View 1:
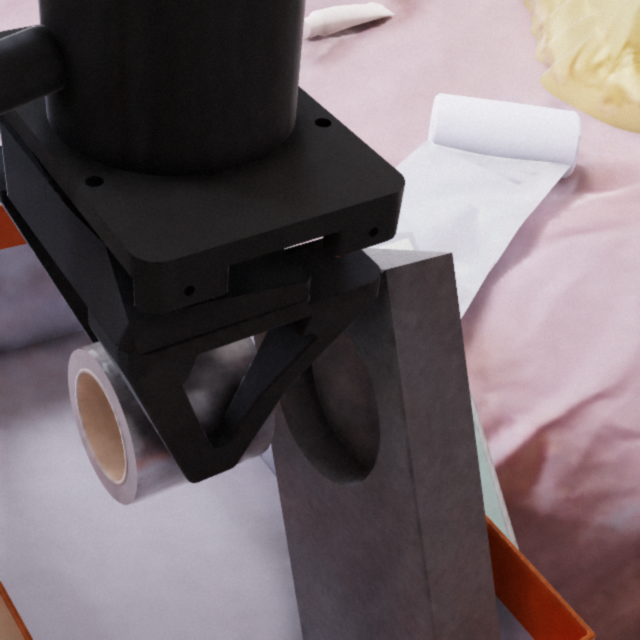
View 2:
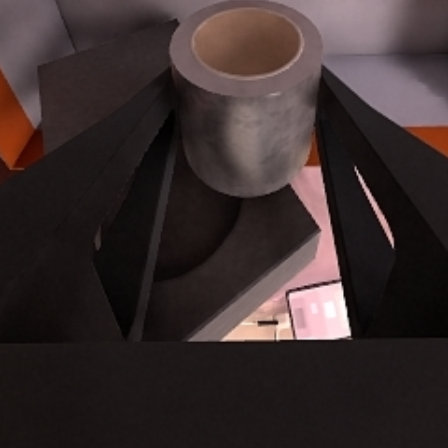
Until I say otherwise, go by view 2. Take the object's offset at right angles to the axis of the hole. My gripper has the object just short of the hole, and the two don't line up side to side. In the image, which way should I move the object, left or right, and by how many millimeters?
Left, 29 mm

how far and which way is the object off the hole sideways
29 mm right

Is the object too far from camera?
Yes

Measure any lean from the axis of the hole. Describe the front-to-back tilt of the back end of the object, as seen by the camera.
Leaning away from the camera
